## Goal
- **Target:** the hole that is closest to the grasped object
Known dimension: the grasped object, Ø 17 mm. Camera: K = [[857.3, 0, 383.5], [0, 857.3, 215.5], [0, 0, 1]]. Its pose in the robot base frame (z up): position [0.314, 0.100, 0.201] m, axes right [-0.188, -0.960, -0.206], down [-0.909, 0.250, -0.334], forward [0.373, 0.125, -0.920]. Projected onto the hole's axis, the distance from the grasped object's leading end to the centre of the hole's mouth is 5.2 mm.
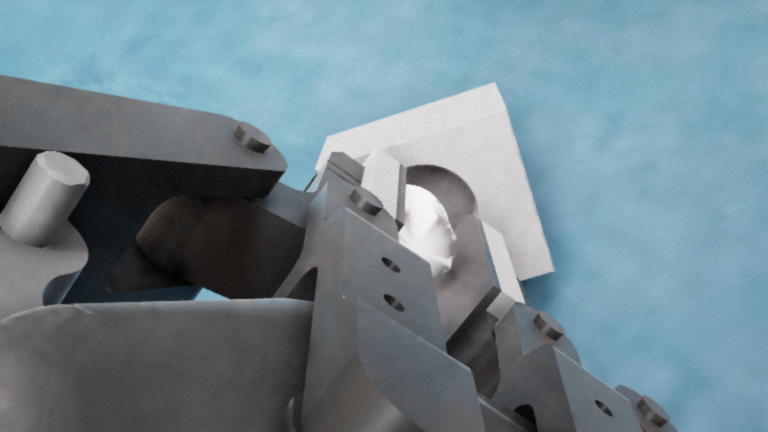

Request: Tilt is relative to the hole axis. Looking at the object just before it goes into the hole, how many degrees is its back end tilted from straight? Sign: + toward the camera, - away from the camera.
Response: +7.6°
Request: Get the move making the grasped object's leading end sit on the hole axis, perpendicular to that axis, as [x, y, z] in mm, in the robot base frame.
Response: [-0.6, -3.9, -0.5]
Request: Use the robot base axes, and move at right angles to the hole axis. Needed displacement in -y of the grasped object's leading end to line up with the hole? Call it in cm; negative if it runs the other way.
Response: 0.4
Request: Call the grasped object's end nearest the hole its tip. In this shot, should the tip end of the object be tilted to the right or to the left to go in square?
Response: It should be tilted to the right.
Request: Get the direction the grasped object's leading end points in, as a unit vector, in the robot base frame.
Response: [0.57, 0.14, -0.81]
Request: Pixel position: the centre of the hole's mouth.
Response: (424, 216)
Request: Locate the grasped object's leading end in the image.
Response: (404, 226)
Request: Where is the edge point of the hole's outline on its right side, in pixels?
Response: (478, 216)
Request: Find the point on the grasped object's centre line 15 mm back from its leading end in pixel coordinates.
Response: (412, 244)
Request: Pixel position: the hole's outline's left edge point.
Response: (370, 216)
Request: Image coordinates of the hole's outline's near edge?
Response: (424, 164)
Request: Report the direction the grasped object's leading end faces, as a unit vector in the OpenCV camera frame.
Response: [-0.07, -0.21, 0.97]
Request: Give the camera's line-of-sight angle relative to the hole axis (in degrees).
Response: 19.8°
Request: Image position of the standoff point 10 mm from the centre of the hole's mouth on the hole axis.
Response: (424, 233)
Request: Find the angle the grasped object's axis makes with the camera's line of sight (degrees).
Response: 14.0°
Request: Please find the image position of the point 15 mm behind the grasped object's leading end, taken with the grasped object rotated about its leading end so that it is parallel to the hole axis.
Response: (403, 255)
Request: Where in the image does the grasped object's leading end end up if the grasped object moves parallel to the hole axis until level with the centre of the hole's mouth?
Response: (405, 217)
